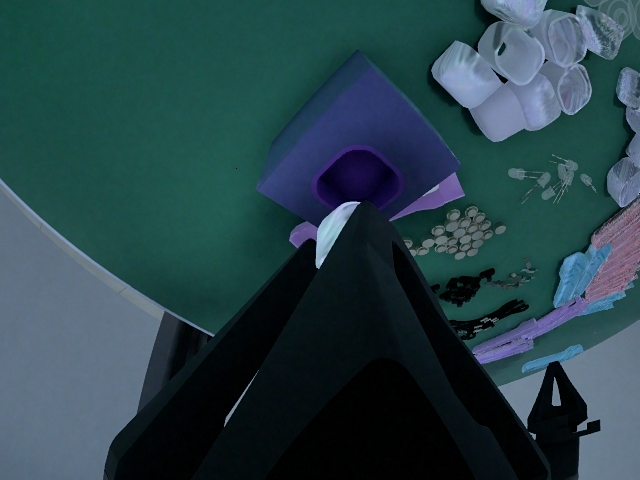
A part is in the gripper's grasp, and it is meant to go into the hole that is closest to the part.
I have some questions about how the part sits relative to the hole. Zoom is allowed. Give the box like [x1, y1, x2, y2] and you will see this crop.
[230, 100, 430, 300]
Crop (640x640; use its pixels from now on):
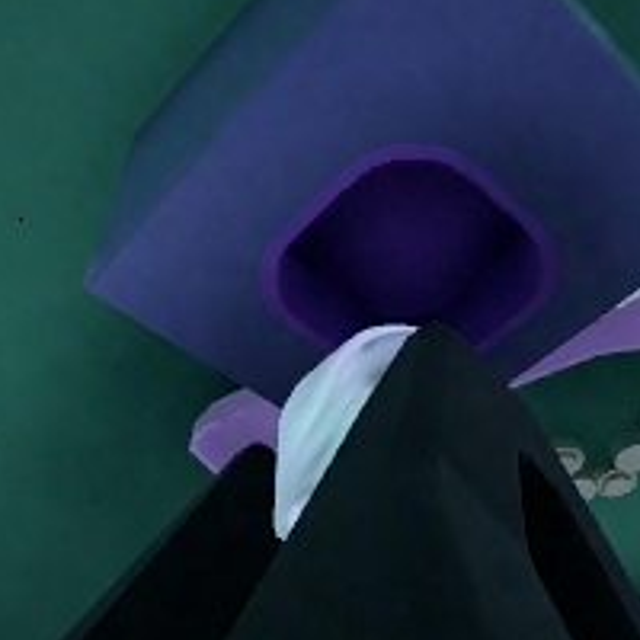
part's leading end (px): (389, 393)
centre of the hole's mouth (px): (410, 276)
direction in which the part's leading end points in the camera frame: [0.01, -0.73, 0.68]
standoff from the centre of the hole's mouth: 5.7 mm
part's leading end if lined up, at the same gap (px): (415, 312)
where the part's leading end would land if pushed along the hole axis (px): (386, 355)
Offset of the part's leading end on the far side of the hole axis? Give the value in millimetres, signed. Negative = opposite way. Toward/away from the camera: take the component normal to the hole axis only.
9.9
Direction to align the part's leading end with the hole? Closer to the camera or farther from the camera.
closer
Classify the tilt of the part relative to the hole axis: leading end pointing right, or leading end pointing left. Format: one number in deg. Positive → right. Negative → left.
-0.5
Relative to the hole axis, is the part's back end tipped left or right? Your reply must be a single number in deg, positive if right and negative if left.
0.5
